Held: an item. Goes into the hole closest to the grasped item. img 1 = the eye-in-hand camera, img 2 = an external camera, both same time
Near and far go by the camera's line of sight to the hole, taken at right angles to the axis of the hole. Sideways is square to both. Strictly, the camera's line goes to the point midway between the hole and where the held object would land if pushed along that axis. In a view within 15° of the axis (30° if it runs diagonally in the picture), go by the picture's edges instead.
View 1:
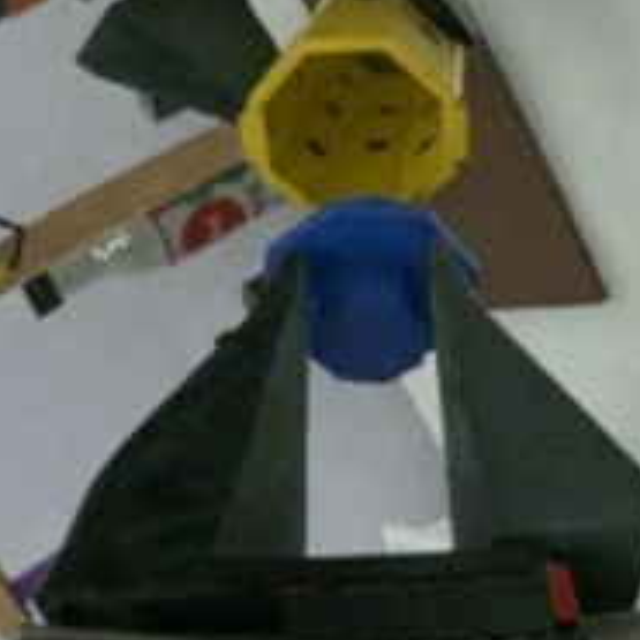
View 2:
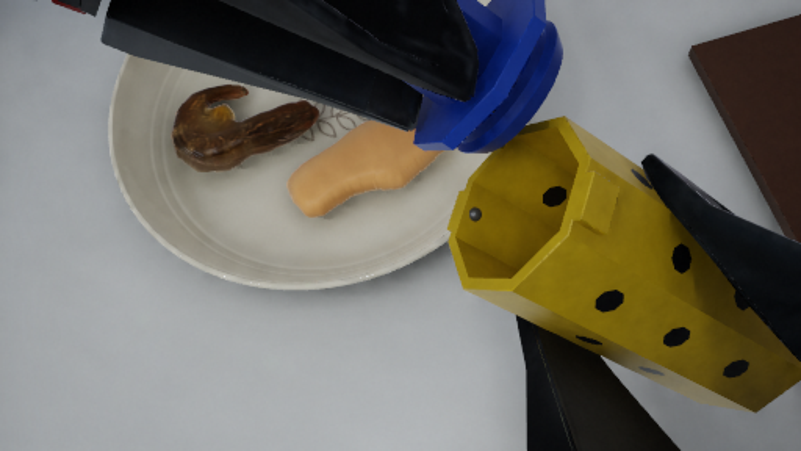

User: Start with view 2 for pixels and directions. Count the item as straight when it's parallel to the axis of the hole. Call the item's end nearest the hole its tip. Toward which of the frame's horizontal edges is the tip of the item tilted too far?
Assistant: Toward the bottom edge

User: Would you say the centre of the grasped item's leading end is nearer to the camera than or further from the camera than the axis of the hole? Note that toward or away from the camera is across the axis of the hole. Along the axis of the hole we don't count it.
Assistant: further

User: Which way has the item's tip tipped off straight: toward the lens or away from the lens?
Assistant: Toward the lens, by 9°.

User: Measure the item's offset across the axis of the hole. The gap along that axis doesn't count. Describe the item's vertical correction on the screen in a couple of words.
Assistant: Move it down

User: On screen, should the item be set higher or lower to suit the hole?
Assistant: lower
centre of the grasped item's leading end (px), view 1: (367, 254)
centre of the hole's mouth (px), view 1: (352, 135)
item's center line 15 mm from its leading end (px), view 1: (368, 299)
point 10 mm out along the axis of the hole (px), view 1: (345, 155)
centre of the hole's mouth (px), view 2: (511, 203)
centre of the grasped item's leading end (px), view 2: (516, 96)
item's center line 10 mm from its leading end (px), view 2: (485, 74)
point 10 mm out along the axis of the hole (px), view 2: (482, 186)
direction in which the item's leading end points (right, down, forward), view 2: [0.81, 0.49, 0.33]
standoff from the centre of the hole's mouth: 7.1 mm
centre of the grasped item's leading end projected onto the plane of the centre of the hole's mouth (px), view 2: (535, 109)
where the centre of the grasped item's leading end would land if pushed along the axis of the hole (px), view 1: (371, 238)

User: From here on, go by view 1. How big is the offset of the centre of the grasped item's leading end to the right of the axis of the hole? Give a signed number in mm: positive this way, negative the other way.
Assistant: 10.5

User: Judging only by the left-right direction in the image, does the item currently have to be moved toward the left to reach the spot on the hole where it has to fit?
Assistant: Yes
